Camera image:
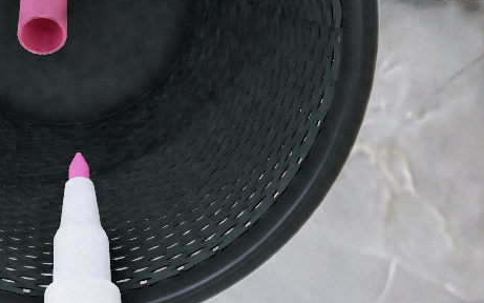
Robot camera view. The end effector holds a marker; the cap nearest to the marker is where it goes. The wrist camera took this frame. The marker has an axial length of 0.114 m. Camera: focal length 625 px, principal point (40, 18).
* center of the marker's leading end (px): (78, 153)
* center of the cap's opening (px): (42, 35)
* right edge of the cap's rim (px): (63, 35)
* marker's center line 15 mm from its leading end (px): (80, 234)
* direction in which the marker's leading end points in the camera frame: [0.02, -0.66, 0.75]
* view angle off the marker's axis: 53.7°
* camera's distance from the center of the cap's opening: 13.6 cm
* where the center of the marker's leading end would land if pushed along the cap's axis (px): (74, 35)
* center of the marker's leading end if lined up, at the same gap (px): (37, 153)
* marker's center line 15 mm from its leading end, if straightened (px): (81, 227)
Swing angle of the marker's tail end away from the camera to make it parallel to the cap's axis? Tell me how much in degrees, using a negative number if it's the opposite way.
-6.6
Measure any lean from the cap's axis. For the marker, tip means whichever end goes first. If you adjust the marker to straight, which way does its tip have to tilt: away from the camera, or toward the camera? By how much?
Away from the camera, 6.6 degrees
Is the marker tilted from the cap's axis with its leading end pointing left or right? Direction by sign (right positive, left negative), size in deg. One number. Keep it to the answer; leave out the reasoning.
-0.1
